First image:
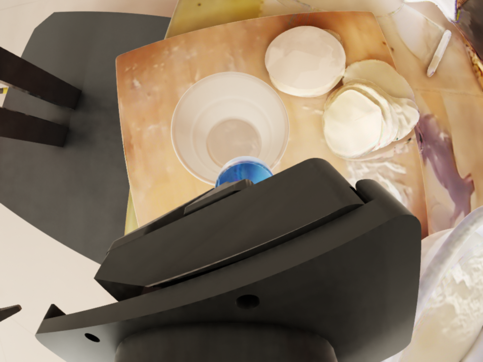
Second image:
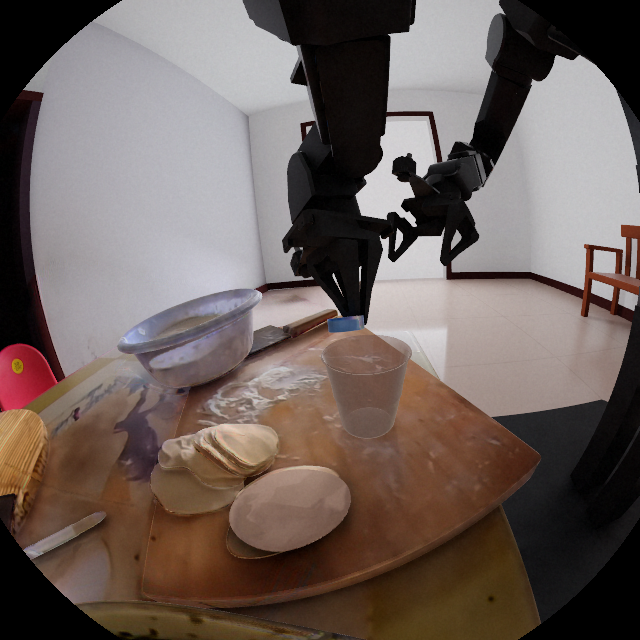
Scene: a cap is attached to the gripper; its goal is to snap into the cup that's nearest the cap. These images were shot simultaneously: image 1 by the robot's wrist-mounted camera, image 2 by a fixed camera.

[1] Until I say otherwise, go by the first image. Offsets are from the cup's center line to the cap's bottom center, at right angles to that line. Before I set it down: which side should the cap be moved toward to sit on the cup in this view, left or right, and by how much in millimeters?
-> Left, 10.1 millimeters
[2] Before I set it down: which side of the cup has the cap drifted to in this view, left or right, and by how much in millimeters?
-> Right, 10.1 millimeters
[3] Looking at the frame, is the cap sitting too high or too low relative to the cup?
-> Too low
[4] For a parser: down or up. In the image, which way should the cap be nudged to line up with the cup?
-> up
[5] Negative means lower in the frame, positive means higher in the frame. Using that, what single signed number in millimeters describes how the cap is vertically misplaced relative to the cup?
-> -34.9 mm
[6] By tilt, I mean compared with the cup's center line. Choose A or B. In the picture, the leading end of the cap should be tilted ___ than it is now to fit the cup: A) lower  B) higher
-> A
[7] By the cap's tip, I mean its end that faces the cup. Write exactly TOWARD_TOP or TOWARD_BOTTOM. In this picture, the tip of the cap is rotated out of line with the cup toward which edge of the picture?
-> TOWARD_TOP
